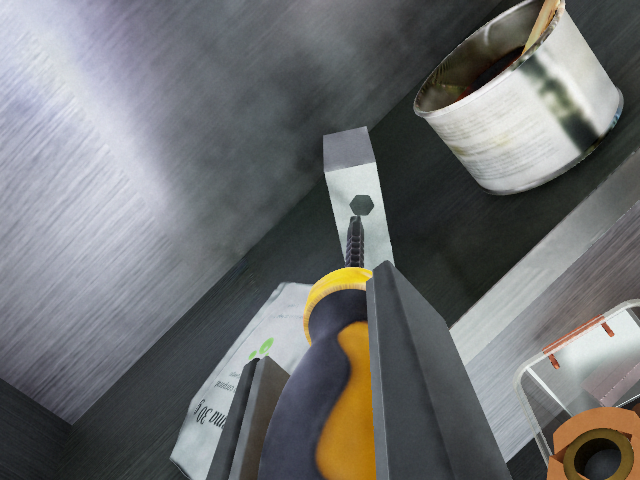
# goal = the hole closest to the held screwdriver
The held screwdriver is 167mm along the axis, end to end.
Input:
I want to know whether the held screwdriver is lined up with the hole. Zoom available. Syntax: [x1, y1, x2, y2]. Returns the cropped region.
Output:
[300, 160, 400, 260]
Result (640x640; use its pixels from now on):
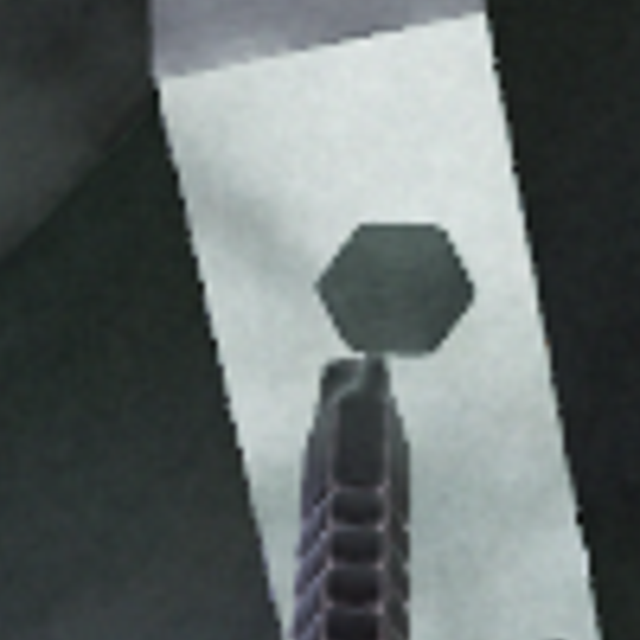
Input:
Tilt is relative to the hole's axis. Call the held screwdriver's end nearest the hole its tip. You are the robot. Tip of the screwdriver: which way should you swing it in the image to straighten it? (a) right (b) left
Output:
b
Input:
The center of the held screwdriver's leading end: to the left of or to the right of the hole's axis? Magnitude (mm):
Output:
left, 3 mm
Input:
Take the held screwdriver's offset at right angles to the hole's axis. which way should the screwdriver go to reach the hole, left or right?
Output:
right
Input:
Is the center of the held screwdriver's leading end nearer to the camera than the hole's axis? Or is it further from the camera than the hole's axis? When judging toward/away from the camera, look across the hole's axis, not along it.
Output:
further
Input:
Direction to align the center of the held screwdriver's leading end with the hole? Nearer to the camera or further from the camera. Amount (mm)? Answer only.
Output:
nearer, 2 mm
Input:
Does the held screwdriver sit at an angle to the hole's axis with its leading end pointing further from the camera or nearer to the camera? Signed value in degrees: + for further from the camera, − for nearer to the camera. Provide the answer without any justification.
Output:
5
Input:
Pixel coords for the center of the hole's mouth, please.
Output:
(396, 289)
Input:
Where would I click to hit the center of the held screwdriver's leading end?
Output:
(360, 362)
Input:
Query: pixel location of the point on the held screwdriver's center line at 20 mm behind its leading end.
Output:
(357, 490)
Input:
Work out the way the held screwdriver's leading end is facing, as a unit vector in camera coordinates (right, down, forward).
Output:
[0.07, -0.39, 0.92]
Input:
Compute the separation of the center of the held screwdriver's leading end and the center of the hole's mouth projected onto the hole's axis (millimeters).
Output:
5 mm
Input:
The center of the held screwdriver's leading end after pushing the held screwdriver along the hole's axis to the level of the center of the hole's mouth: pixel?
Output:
(356, 330)
